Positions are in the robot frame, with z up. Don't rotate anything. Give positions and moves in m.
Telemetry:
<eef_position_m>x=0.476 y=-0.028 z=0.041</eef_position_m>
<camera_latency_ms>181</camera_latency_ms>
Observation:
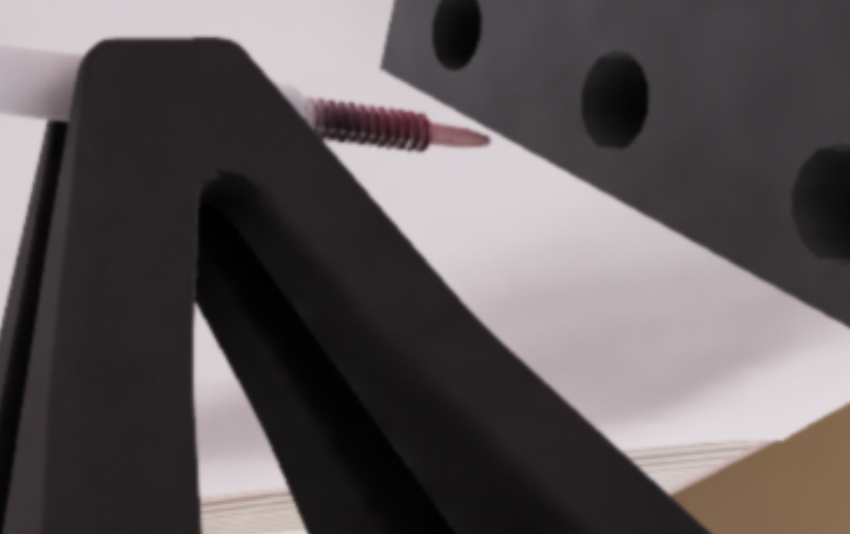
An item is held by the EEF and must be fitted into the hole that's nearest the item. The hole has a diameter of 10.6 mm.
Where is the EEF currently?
x=0.476 y=-0.028 z=0.041
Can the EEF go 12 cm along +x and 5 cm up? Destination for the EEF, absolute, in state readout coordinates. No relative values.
x=0.596 y=-0.028 z=0.091
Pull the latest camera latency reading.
181 ms
